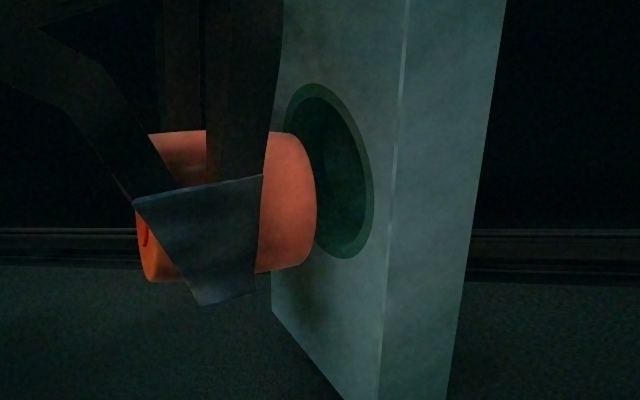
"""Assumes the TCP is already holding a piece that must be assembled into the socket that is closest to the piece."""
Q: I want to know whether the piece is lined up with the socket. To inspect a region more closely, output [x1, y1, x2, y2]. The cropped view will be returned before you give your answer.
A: [110, 20, 480, 390]
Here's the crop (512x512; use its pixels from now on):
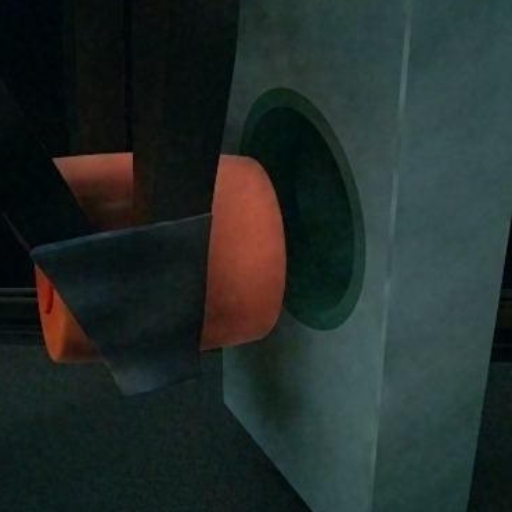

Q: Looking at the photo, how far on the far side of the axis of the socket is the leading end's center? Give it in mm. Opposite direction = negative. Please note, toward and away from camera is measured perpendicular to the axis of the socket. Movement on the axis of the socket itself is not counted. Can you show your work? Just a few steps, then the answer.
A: Leading end at (251, 248), socket at (294, 211)
Gap along the axis ≈ 8.2 mm
Pushed straight in, it lands at (287, 239)
Its miss has a component of 13.5 px away from the camera
Scale that way ≈ 2.3 px/mm
Offset = 13.5 / 2.3 = 5.9 mm
=> 5.9

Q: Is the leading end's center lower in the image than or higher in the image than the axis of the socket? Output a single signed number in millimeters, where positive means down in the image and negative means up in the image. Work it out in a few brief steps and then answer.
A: Leading end at (251, 248), socket at (294, 211)
Gap along the axis ≈ 8.2 mm
Pushed straight in, it lands at (287, 239)
Its miss has a component of 24.9 px down in the image
Scale that way ≈ 5.0 px/mm
Offset = 24.9 / 5.0 = 5.0 mm
=> 5.0

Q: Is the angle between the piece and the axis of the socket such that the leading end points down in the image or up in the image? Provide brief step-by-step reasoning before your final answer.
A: Leading end at (251, 248)
10 mm back along its center line: (203, 251)
If it were straight, that would be at (206, 259)
The difference has a component of 8.8 px up in the image
At about 5.16 px/mm, that's 8.8 / 5.16 = 1.7 mm
Its back end leans asin(1.7 / 10) = 10° that way, so its leading end points down in the image
=> down

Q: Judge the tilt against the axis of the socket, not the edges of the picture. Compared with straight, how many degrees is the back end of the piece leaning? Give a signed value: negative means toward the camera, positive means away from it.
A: +4°

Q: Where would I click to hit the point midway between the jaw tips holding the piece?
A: (147, 351)

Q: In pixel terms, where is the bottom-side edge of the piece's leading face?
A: (259, 339)

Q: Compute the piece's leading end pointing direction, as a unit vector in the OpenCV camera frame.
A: [0.92, -0.06, 0.39]

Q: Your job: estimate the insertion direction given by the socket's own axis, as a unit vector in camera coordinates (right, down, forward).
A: [0.86, -0.22, 0.45]

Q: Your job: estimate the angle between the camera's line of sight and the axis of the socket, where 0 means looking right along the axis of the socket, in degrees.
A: 62°
